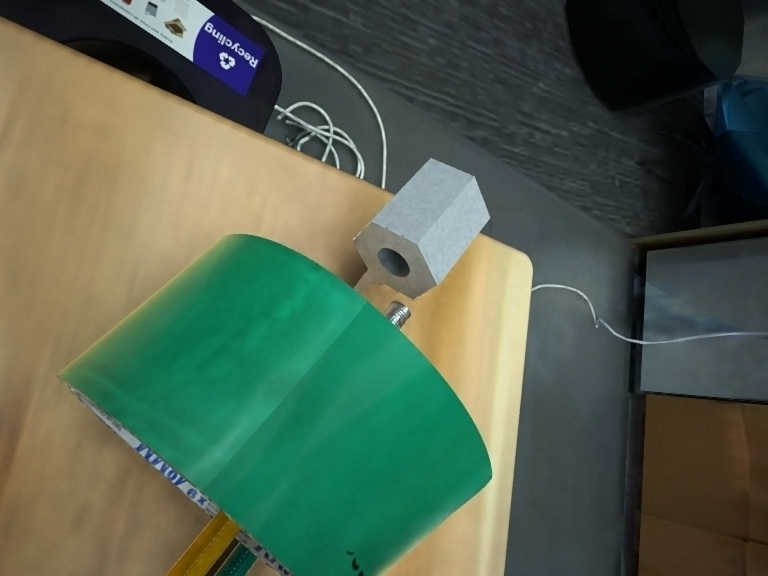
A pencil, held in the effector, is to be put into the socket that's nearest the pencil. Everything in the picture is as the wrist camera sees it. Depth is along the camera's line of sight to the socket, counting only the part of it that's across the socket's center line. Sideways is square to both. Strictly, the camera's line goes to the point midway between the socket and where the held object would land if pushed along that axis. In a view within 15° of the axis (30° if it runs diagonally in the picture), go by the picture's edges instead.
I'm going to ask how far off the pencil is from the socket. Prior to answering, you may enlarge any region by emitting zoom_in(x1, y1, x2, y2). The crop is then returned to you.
zoom_in(350, 240, 480, 370)
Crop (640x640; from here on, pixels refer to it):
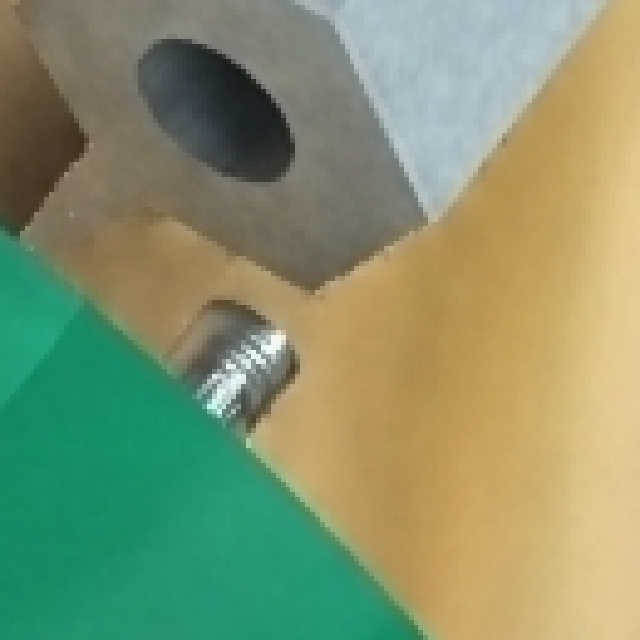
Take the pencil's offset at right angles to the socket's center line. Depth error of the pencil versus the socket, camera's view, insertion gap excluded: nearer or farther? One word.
farther
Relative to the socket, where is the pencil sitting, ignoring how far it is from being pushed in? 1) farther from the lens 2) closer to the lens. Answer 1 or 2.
1
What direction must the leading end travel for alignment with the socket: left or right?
Left
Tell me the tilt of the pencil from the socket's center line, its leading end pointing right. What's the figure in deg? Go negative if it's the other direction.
0
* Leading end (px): (249,342)
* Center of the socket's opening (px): (214,111)
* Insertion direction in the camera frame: [0.56, -0.67, 0.49]
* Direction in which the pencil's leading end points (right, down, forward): [0.56, -0.65, 0.51]
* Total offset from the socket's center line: 14 mm
